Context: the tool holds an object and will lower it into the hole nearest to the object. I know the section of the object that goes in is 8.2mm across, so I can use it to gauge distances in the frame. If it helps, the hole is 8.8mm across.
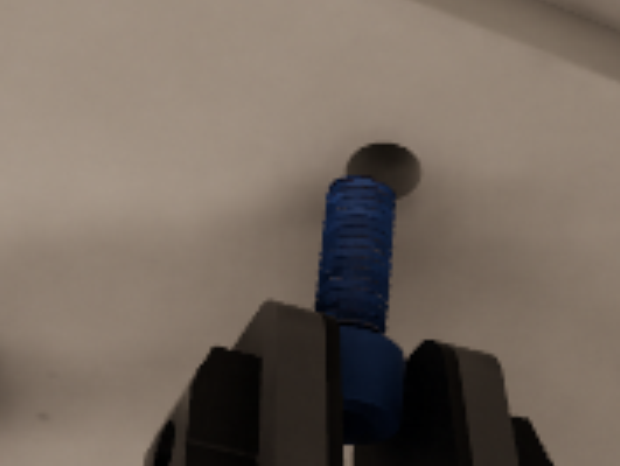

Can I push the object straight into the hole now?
Not yet. Tilt the object's tail end 4.7 degrees right and 17.0 degrees closer to the camera, pivoting on its leading end. Shift the object 2.6 mm right. Then slide it straight in.
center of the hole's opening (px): (383, 173)
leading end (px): (361, 191)
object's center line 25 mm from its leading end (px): (343, 390)
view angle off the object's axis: 57.1 degrees
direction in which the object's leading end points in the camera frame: [0.14, -0.79, 0.60]
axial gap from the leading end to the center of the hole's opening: 3.1 mm
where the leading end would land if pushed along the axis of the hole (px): (361, 175)
